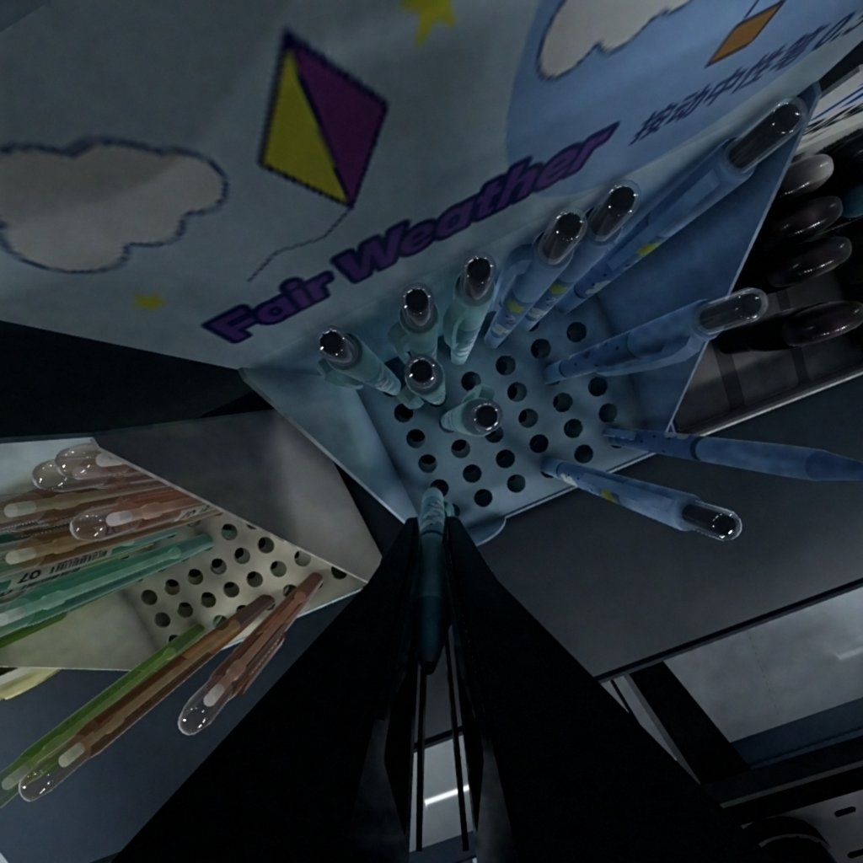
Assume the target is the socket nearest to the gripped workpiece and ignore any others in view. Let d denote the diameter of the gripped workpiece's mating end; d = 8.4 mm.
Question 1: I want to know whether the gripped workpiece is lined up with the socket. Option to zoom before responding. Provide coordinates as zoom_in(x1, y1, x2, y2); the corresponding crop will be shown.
zoom_in(380, 450, 480, 550)
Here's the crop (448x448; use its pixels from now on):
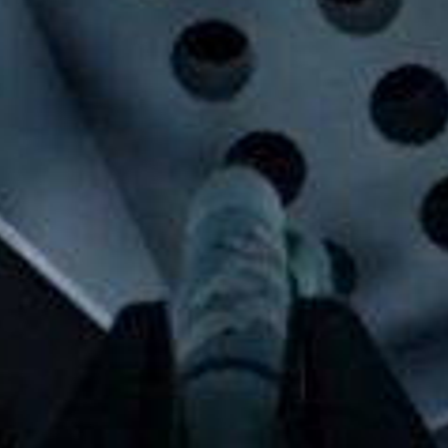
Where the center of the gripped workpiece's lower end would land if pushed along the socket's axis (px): x=237, y=186
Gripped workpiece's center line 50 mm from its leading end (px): x=233, y=290
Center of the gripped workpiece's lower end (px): x=237, y=191
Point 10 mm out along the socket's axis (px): x=264, y=196

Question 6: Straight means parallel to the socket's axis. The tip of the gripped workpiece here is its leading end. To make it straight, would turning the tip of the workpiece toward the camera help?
Yes

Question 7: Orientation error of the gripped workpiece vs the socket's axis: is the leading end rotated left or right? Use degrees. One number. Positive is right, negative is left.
-1

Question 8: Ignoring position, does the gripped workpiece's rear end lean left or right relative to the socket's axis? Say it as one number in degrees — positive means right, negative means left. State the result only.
+1
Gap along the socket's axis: 2.2 mm

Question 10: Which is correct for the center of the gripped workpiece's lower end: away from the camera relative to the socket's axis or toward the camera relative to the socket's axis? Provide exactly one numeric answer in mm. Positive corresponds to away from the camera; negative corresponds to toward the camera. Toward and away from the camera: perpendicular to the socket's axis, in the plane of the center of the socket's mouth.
+2.3

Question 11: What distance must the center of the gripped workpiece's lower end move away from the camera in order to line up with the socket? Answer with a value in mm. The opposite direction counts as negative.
-2.3

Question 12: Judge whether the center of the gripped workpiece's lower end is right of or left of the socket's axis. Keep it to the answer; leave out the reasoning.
Left

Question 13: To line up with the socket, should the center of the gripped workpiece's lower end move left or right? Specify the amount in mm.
Right, 3.7 mm
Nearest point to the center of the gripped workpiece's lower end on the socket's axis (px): x=264, y=176
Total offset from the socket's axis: 4.4 mm
